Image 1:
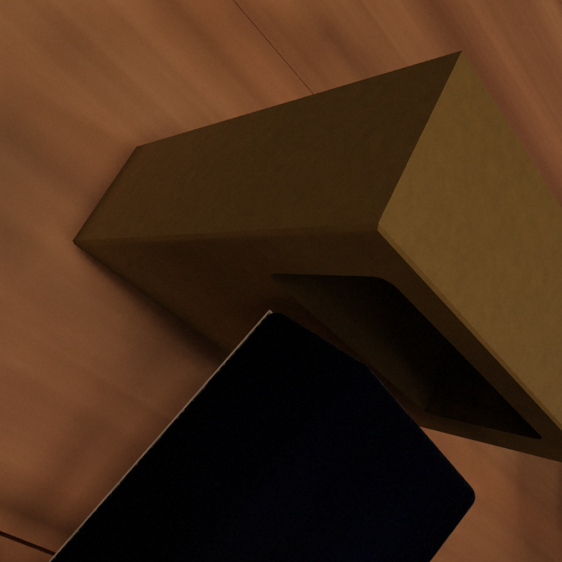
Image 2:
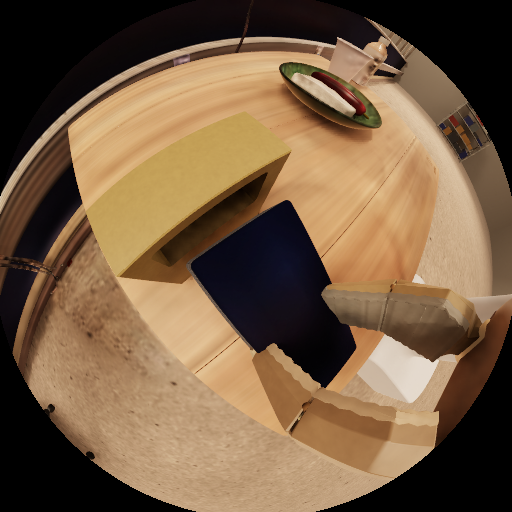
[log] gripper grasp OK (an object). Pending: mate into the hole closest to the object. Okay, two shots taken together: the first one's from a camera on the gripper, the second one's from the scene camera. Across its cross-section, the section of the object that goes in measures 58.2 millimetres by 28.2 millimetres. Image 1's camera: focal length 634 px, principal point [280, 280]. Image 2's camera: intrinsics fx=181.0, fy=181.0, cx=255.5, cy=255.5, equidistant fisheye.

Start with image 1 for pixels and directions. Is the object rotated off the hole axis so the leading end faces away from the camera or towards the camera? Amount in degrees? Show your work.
If it were straight, the object would be seen about 76° from end-on
It's seen about 83° from end-on
Its rear end leans 83 - 76 = 7° away from the camera, so its leading end points towards the camera
=> 7° towards
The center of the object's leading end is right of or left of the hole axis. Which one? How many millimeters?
1.2 mm left
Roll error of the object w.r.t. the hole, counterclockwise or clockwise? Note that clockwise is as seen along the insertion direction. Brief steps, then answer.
Across its leading end, its midline runs from [343, 376] to [434, 439]
Matched to the hole, that would run from [347, 380] to [430, 435]
So it's rolled about 8° clockwise
=> clockwise
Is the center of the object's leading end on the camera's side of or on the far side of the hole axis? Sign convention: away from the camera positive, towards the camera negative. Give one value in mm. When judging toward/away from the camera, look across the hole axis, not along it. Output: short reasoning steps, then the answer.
Image 1: leading end at [385, 405], hole at [411, 360]
Image 2: leading end at [235, 229], hole at [213, 221]
Let g be the gap along the axis, d the offset away from image 1's camera, and s the offset to the right in image 1
s ≈ -1.2 mm
In image 1 it looks 10.4 mm out along the axis: 0.95 g + 0.31 d = 10.4
In image 2 it looks 5.5 mm across the axis (right is positive): 0.61 d + 0.79 s = 5.5
Solving: g = 7.5 mm, d = 10.6 mm
=> 10.6
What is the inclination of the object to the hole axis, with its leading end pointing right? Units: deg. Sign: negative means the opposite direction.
15
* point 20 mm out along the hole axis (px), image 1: [370, 457]
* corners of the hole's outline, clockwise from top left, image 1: [265, 273], [385, 276], [546, 441], [427, 413]
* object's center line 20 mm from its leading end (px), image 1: [322, 483]
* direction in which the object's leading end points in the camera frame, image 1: [0.65, -0.74, 0.16]
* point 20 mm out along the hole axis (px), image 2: [242, 255]
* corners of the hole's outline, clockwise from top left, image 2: [148, 258], [269, 170], [256, 200], [170, 267]
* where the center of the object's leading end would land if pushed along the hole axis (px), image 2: [225, 218]
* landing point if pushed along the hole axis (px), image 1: [399, 372]
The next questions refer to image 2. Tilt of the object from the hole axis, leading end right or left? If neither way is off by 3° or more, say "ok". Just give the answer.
right
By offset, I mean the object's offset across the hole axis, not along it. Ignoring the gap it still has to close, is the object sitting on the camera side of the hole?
No
